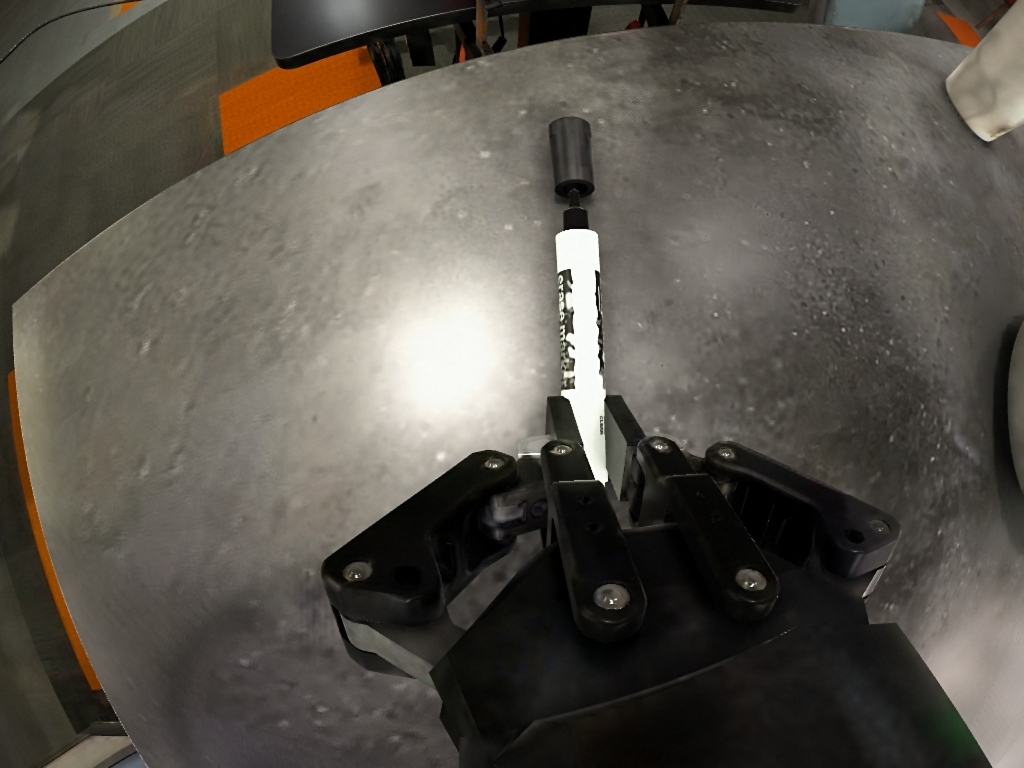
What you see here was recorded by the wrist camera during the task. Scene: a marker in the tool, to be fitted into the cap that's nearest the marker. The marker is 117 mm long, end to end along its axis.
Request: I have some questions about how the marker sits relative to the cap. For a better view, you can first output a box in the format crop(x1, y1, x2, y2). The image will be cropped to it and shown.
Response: crop(500, 140, 630, 270)
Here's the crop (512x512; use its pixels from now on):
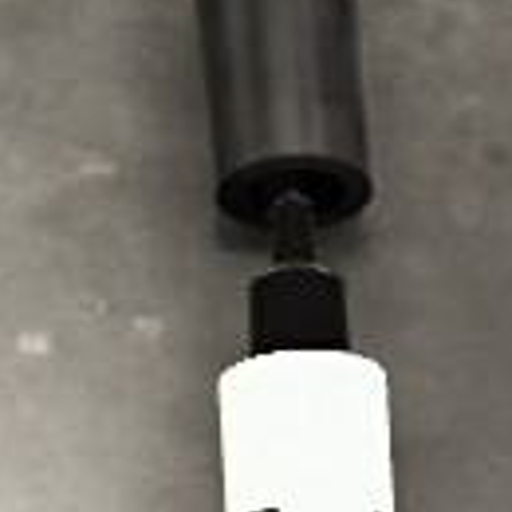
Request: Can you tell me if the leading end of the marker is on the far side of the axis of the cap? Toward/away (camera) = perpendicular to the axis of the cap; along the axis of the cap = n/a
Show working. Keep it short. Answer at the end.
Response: Leading end at [289, 190], cap at [294, 193]
Gap along the axis ≈ 2.5 mm
Pushed straight in, it lands at [288, 169]
Its miss has a component of 25.3 px to the near side
Scale that way ≈ 4.85 px/mm
Offset = 25.3 / 4.85 = 5.2 mm
=> No
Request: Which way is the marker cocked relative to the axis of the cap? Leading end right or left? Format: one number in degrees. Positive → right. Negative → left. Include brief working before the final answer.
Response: Leading end at [289, 190]
30 mm back along its center line: [307, 470]
If it were straight, that would be at [311, 465]
The difference has a component of 4.3 px left
At about 10.6 px/mm, that's 4.3 / 10.6 = 0.4 mm
Its back end leans asin(0.4 / 30) = 1° that way, so its leading end points right
=> 1
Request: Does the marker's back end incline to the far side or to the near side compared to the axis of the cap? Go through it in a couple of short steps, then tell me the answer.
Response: If it were straight, the marker would be seen about 60° from end-on
It's seen about 62° from end-on
Its back end leans 62 - 60 = 2° to the far side, so its leading end points to the near side
=> Far side
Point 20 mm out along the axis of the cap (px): [308, 367]
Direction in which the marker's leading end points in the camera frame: [-0.02, -1.00, 0.08]
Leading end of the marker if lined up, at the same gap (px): [296, 215]
